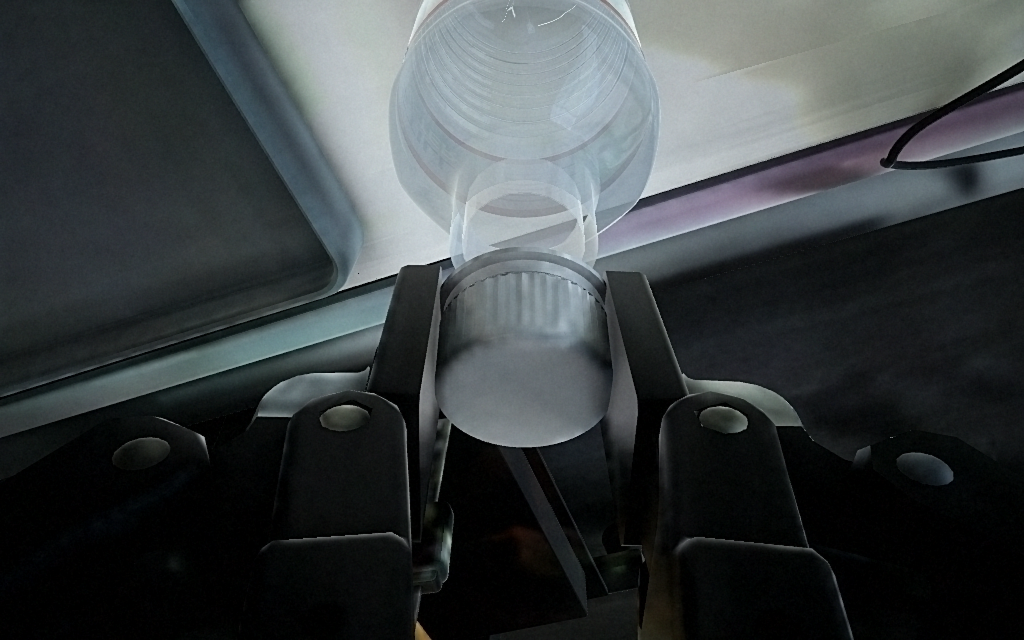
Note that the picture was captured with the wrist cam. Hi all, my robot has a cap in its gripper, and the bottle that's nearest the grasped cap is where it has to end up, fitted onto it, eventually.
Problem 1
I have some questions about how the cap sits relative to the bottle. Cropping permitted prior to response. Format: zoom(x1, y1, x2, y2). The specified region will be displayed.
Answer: zoom(350, 0, 760, 410)
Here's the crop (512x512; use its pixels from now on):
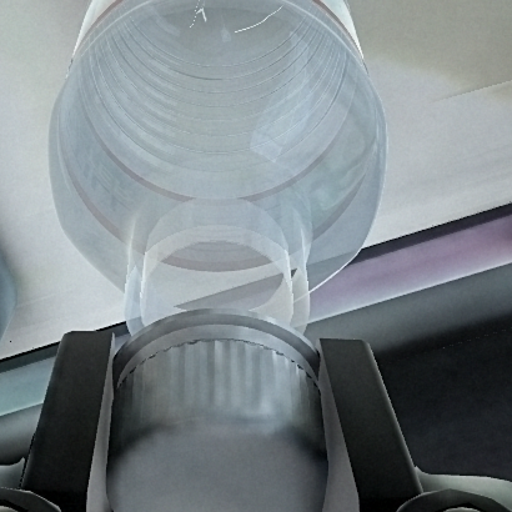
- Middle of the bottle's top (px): [216, 308]
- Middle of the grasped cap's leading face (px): [217, 390]
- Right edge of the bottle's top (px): [294, 308]
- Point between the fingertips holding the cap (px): [216, 407]
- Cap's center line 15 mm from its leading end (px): [218, 485]
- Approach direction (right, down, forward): [0.02, -0.61, 0.79]
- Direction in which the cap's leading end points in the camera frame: [0.00, -0.71, 0.70]
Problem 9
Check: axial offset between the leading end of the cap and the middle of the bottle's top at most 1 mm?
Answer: No
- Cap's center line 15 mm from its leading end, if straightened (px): [216, 473]
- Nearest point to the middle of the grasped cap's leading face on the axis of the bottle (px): [215, 421]
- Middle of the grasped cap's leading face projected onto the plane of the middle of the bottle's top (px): [218, 279]
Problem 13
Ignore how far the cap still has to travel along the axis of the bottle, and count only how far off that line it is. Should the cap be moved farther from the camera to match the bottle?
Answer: Yes
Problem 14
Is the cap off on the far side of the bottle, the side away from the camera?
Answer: No
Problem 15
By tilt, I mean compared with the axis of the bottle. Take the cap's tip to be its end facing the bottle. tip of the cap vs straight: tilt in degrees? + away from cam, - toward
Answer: -8°
